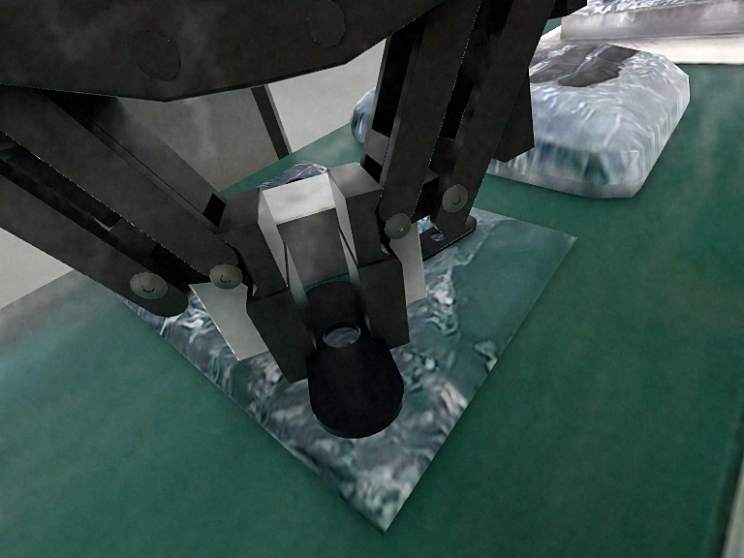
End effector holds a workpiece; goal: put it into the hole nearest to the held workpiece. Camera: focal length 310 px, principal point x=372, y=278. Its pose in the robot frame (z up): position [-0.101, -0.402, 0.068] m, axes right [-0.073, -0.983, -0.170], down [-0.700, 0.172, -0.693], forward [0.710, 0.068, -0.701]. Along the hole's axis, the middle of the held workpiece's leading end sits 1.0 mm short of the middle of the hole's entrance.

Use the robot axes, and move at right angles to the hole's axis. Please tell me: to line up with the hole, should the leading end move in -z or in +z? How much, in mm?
1.9 mm -z
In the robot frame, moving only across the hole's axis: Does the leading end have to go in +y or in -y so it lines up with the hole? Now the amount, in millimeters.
0.7 mm -y
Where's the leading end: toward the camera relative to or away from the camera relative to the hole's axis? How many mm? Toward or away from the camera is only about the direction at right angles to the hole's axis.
1.9 mm toward
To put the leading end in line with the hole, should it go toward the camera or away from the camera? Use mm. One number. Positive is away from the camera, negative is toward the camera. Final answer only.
1.9
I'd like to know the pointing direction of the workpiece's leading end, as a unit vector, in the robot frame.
[0.95, 0.23, -0.20]
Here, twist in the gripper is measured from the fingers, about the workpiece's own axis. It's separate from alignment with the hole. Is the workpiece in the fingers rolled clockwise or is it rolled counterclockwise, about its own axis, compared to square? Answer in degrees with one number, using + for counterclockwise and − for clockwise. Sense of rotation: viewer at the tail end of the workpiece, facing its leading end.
-5.1
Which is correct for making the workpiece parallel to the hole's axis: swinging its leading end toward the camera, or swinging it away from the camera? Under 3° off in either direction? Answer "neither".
neither
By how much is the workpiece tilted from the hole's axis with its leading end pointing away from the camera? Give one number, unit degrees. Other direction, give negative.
0.4
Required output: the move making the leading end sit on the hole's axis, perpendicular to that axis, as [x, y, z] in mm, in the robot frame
[-0.2, -0.7, -1.9]
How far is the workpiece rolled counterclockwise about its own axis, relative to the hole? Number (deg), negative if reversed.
-6.4
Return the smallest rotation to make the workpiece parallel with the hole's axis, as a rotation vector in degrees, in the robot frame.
[0, 0, 0]
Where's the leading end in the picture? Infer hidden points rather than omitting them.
x=327, y=284
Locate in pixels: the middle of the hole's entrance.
x=331, y=287
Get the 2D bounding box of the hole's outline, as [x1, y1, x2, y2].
[295, 272, 367, 305]
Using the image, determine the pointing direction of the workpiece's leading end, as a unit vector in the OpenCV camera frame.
[-0.26, -0.49, 0.83]
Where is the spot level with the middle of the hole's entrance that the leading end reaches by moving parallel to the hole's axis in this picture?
x=327, y=282
